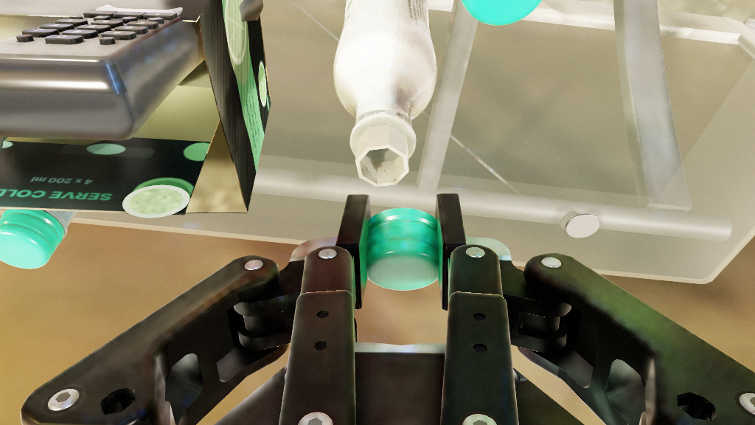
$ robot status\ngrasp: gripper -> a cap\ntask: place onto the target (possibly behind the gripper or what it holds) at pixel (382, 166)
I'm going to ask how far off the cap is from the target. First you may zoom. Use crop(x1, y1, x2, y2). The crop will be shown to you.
crop(300, 100, 500, 300)
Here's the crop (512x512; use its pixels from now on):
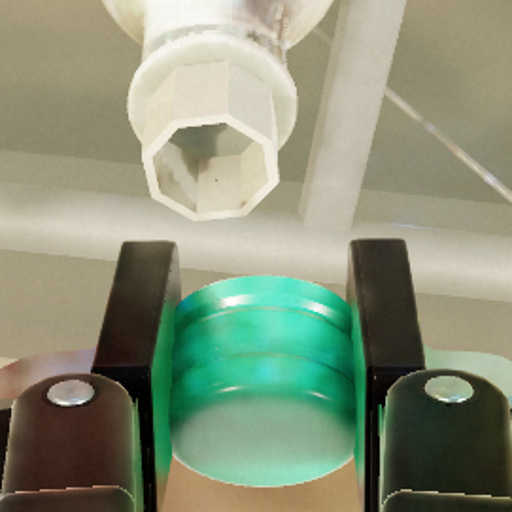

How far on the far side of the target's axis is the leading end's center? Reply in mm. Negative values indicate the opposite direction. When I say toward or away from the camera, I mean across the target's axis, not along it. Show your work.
Leading end at (262, 332), target at (210, 169)
Gap along the axis ≈ 30.1 mm
Pushed straight on, it lands at (260, 185)
Its miss has a component of 15.6 px away from the camera
Scale that way ≈ 5.32 px/mm
Offset = 15.6 / 5.32 = 2.9 mm
Final answer: 2.9

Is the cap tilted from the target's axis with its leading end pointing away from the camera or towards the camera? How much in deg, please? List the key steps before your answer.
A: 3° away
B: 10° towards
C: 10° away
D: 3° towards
Leading end at (262, 332)
10 mm back along its center line: (263, 397)
If it were straight, that would be at (263, 389)
The difference has a component of 8.8 px away from the camera
At about 5.3 px/mm, that's 8.8 / 5.3 = 1.7 mm
Its back end leans asin(1.7 / 10) = 10° that way, so its leading end points towards the camera
Final answer: B

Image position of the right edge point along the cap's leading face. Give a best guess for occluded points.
(361, 333)

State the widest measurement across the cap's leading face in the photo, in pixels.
196 px

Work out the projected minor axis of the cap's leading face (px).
111 px

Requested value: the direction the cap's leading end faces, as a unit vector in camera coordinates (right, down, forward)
[0.03, -0.80, 0.60]

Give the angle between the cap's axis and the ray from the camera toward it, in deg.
55°
